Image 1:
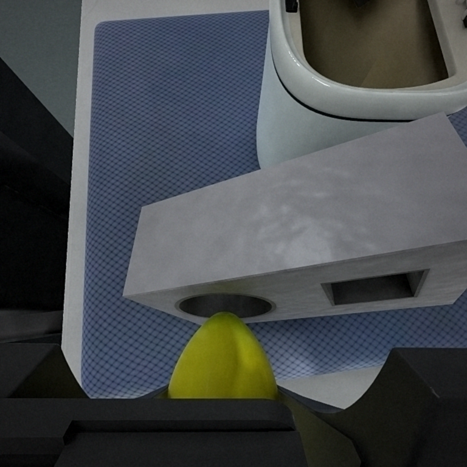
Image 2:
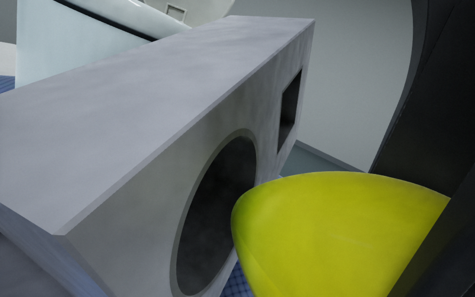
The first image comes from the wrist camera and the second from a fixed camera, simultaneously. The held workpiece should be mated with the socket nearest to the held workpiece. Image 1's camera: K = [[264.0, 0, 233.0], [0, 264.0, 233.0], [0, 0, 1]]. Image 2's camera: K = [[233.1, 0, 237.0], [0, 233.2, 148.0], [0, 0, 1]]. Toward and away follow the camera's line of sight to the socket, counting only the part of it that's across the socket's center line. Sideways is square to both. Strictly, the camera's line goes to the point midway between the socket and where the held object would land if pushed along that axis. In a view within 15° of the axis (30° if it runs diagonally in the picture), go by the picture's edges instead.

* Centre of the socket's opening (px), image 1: [225, 308]
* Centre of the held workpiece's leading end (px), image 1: [224, 311]
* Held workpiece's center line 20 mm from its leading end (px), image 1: [223, 351]
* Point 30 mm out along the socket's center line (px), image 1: [224, 366]
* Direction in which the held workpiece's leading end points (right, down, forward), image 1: [0.02, -0.93, 0.37]
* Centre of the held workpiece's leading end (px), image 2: [235, 205]
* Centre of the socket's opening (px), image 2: [226, 211]
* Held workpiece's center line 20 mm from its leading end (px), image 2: [292, 236]
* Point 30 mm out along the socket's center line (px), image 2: [317, 246]
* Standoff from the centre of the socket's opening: 2.8 mm
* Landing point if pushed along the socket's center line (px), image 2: [227, 202]
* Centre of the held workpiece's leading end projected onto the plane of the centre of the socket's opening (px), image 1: [224, 306]
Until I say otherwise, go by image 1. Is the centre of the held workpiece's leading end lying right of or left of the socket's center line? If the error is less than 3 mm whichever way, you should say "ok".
ok
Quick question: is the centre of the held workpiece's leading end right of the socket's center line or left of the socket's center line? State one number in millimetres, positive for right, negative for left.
-0.4
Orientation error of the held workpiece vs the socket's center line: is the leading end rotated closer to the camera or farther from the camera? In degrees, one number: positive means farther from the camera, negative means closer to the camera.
-9
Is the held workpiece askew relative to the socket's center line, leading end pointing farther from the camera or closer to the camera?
Closer
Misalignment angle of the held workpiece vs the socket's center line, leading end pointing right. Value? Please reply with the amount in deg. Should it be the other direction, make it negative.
0
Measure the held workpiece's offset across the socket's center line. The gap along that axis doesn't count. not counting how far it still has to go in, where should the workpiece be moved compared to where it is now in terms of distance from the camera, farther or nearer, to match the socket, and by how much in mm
farther, 3.6 mm
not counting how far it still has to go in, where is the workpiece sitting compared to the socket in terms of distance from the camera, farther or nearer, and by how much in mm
nearer, 3.6 mm
